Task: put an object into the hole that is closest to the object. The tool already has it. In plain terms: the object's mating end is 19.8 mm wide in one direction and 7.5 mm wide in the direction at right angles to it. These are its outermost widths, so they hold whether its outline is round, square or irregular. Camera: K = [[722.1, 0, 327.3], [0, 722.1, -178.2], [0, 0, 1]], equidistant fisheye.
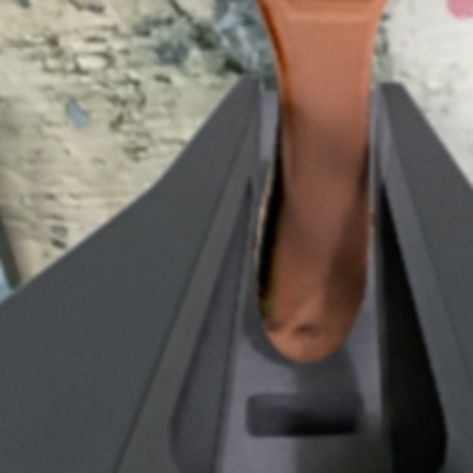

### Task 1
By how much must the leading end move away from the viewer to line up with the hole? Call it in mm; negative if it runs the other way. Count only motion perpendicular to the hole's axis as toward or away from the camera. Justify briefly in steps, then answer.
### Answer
Leading end at (307, 351), hole at (305, 414)
Gap along the axis ≈ 5.6 mm
Pushed straight in, it lands at (306, 365)
Its miss has a component of 49.0 px away from the viewer
Scale that way ≈ 3.93 px/mm
Offset = 49.0 / 3.93 = 12.5 mm
=> -12.5
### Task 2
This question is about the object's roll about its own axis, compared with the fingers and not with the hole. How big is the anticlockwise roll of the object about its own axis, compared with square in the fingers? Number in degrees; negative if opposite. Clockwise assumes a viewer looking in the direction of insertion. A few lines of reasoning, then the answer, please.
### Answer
Across its leading end, its midline runs from (289, 352) to (324, 350)
Square in the fingers, that would run from (289, 350) to (325, 351)
So it's rolled about 7° anticlockwise
=> 7
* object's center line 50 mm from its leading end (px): (314, 178)
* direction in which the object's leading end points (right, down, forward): [-0.04, 0.97, 0.24]
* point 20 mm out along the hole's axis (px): (308, 363)
